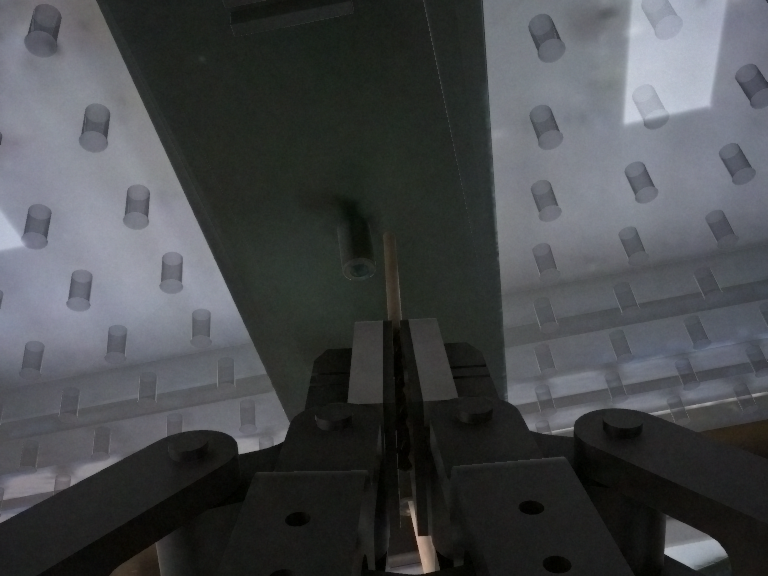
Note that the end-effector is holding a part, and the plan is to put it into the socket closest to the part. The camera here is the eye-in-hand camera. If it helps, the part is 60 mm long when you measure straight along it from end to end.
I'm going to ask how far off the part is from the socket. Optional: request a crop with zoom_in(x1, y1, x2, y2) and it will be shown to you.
zoom_in(230, 10, 610, 390)
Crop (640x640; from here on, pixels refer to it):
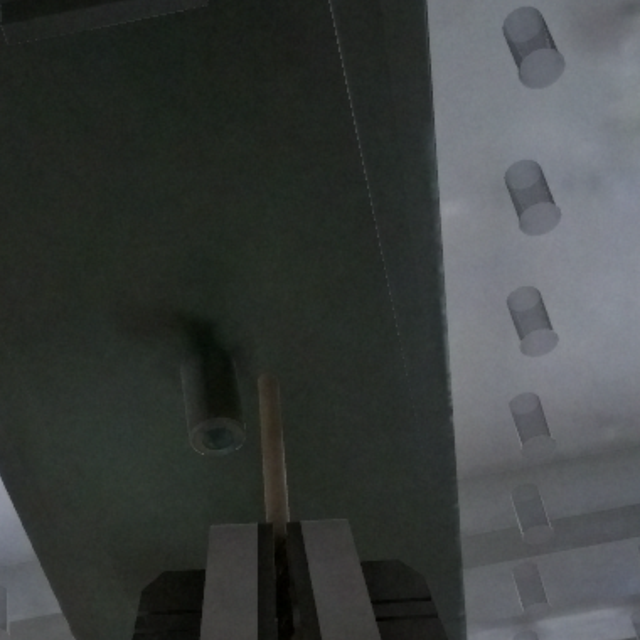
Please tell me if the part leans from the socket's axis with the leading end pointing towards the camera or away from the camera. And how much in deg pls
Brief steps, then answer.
Leading end at [268, 379]
30 mm back along its center line: [279, 549]
If it were straight, that would be at [303, 576]
The difference has a component of 27.1 px towards the camera
At about 5.41 px/mm, that's 27.1 / 5.41 = 5.0 mm
Its tail end leans asin(5.0 / 30) = 10° that way, so its leading end points away from the camera
So: 10° away
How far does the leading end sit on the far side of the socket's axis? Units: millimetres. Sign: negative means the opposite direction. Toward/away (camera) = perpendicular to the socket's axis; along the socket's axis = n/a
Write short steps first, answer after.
Leading end at [268, 379], socket at [218, 438]
Gap along the axis ≈ 9.8 mm
Pushed straight in, it lands at [258, 323]
Its miss has a component of 107.4 px towards the camera
Scale that way ≈ 5.16 px/mm
Offset = 107.4 / 5.16 = 20.8 mm
So: -20.8
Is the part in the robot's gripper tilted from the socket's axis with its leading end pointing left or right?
right
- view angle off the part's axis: 37°
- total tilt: 10°
